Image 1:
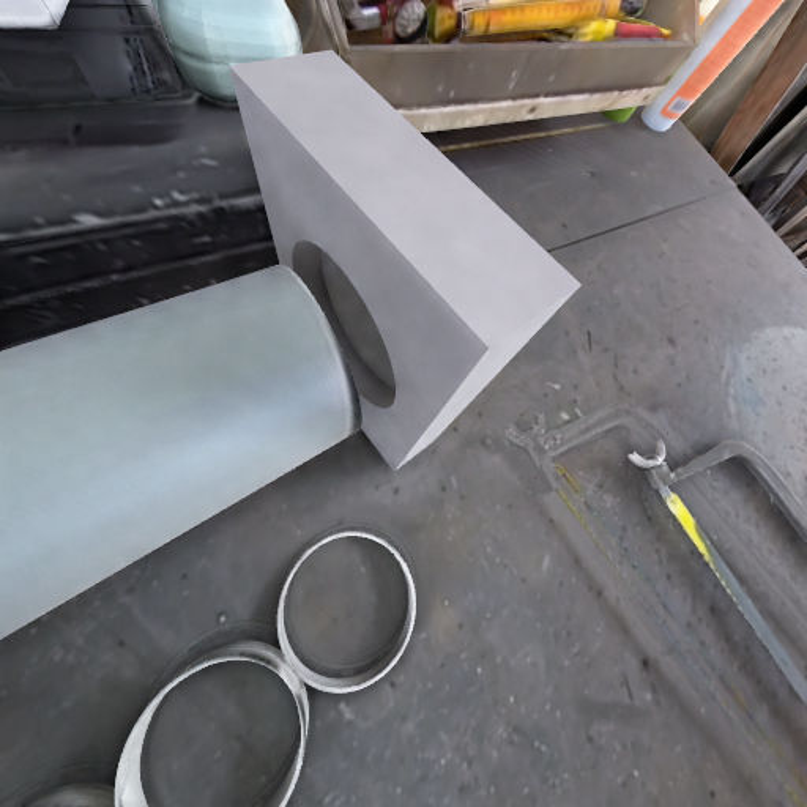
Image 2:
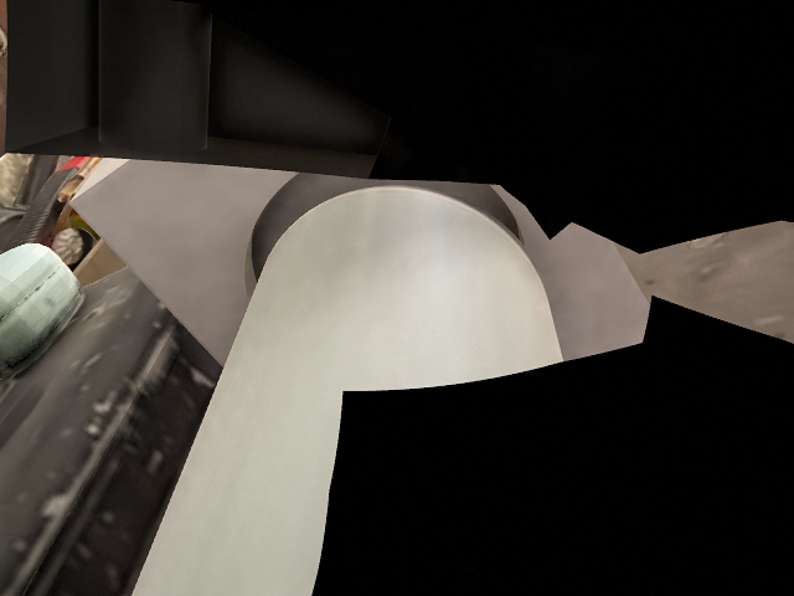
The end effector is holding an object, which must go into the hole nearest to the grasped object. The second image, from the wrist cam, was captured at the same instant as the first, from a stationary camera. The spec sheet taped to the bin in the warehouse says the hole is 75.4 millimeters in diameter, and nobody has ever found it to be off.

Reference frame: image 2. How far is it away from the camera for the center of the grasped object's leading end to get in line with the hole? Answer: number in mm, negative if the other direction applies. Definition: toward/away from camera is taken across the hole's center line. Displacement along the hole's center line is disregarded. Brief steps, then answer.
Image 2: leading end at x=401, y=321, hole at x=387, y=283
Image 1: leading end at x=318, y=354, hole at x=341, y=334
Let g be the gap along the axis, d the offset away from image 2's camera, and s the offset to the right in image 2
s ≈ 2.9 mm
In image 2 it looks 9.9 mm out along the axis: 0.48 g + 0.88 d - 0.01 s = 9.9
In image 1 it looks 13.0 mm out along the axis: 0.95 g + 0.3 d = 13.0
Solving: g = 12.2 mm, d = 4.6 mm
So: -4.6

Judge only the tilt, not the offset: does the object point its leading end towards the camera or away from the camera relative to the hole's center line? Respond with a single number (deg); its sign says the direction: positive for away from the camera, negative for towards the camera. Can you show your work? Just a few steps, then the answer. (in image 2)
If it were straight, the object would be seen about 31° from end-on
It's seen about 31° from end-on
Its rear end leans 31 - 31 = 0°
So: 0

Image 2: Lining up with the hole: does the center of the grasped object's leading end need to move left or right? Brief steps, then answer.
Leading end at x=401, y=321, hole at x=387, y=283
Gap along the axis ≈ 12.1 mm
Pushed straight in, it lands at x=399, y=298
Its miss has a component of 11.1 px right
Scale that way ≈ 3.77 px/mm
Offset = 11.1 / 3.77 = 2.9 mm
So: Left

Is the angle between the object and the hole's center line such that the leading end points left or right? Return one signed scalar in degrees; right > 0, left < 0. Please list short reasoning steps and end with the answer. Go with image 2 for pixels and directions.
Leading end at x=401, y=321
20 mm back along its center line: x=398, y=365
If it were straight, that would be at x=404, y=366
The difference has a component of 6.4 px left
At about 4.3 px/mm, that's 6.4 / 4.3 = 1.5 mm
Its rear end leans asin(1.5 / 20) = 4° that way, so its leading end points right
So: 4
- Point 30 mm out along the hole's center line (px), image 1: x=277, y=368
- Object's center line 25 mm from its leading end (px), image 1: x=261, y=380
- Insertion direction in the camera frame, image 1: [0.77, -0.53, 0.35]
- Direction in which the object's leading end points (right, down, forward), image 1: [0.80, -0.46, 0.38]
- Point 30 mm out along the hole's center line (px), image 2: x=390, y=344
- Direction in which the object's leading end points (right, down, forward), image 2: [0.04, -0.48, 0.87]
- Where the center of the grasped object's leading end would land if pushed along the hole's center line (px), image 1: x=341, y=341

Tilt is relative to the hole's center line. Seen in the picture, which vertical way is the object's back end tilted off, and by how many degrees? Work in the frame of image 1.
Up, 4°

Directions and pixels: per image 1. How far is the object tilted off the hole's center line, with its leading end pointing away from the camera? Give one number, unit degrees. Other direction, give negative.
1
